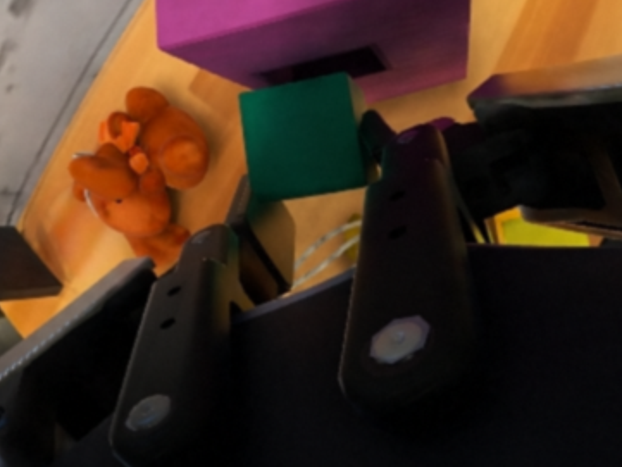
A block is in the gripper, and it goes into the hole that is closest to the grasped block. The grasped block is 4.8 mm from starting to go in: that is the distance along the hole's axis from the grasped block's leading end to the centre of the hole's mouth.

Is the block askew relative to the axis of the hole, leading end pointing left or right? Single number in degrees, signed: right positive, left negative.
1
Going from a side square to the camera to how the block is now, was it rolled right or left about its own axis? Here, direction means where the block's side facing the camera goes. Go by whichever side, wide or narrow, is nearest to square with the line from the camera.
Left
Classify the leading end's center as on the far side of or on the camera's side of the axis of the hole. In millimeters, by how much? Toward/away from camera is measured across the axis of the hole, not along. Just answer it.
1 mm to the camera's side
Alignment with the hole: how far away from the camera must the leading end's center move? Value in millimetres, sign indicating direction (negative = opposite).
1
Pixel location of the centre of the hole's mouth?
[327, 72]
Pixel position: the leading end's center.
[305, 92]
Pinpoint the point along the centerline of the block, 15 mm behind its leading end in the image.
[313, 144]
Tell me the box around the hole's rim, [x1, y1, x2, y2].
[258, 46, 387, 91]
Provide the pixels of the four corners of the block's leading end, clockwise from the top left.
[237, 92], [345, 70], [363, 90], [273, 109]
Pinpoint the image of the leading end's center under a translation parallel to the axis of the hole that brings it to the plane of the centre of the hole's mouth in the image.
[302, 76]
